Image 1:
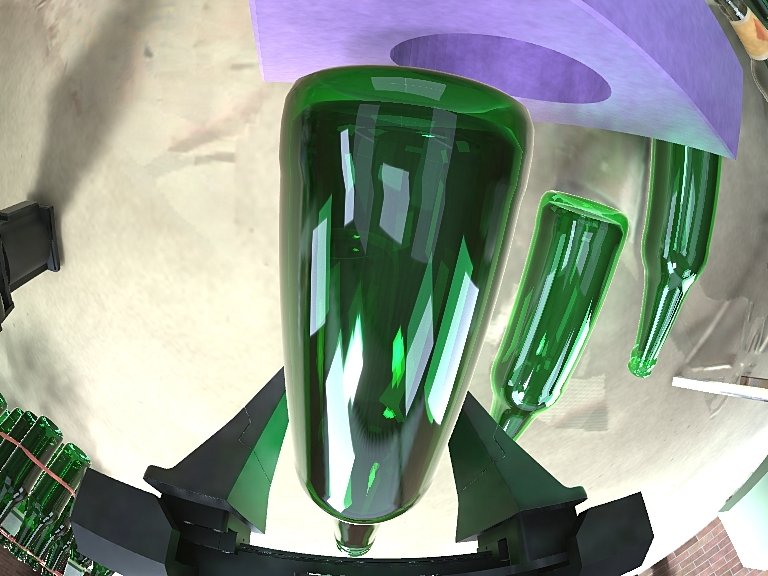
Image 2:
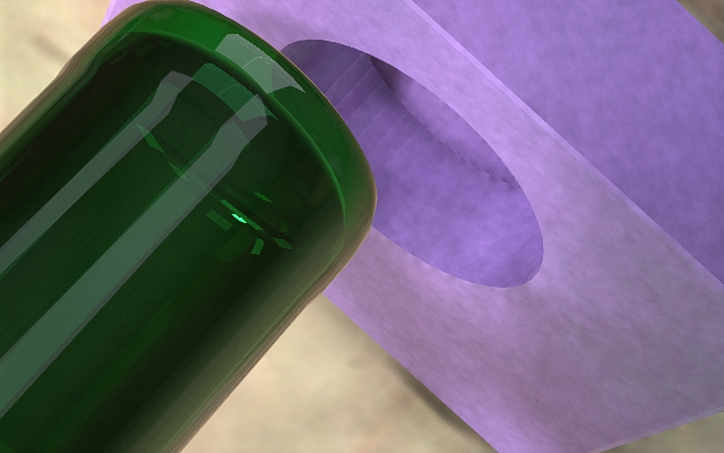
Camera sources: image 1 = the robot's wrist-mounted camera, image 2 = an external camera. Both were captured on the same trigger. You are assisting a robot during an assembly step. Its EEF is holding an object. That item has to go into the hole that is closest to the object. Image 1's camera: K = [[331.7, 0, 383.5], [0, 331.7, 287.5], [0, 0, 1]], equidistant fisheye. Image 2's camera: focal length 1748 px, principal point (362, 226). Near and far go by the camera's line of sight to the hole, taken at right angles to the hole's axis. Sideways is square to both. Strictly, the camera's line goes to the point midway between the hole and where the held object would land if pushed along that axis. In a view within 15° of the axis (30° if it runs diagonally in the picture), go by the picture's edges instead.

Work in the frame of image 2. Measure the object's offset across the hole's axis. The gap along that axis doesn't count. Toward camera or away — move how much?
1.9 mm away from the camera.
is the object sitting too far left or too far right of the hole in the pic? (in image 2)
too far left
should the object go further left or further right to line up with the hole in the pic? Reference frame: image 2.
further right
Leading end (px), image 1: (412, 88)
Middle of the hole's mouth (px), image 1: (500, 73)
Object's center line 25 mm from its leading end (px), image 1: (401, 177)
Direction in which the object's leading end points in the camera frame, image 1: [0.11, -0.90, -0.43]
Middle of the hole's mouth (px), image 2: (403, 168)
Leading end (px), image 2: (260, 109)
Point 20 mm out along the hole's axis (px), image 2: (342, 237)
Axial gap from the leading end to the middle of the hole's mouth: 12.2 mm
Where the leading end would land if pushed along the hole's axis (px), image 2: (299, 68)
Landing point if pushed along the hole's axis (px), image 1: (418, 47)
